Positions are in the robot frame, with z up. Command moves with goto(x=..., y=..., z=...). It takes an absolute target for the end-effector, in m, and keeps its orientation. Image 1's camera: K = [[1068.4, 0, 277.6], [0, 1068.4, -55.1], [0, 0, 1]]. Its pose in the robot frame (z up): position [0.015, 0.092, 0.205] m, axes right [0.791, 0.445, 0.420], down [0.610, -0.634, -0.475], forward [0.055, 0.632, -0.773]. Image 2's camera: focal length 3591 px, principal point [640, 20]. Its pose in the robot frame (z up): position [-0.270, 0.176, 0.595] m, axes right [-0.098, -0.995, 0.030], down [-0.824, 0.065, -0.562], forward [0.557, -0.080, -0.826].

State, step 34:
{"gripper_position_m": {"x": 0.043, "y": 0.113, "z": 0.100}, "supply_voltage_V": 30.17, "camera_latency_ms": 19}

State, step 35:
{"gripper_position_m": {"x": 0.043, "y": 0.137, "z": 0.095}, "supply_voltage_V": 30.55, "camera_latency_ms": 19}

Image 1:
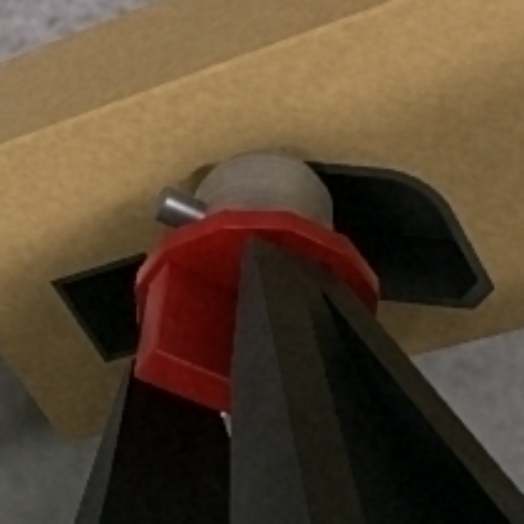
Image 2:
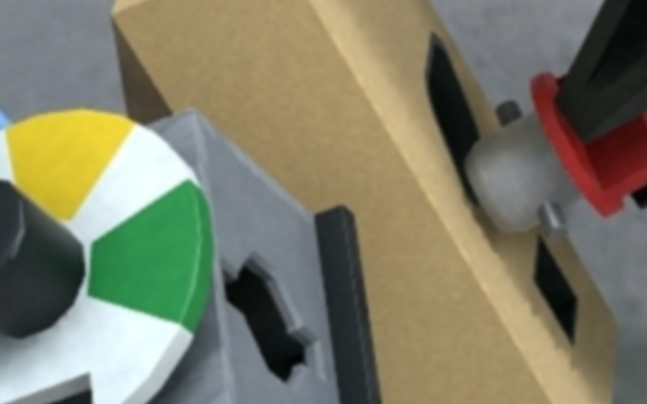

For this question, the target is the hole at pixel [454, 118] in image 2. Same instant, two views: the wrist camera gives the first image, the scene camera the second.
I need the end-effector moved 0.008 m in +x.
goto(x=0.051, y=0.137, z=0.095)

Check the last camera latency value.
19 ms
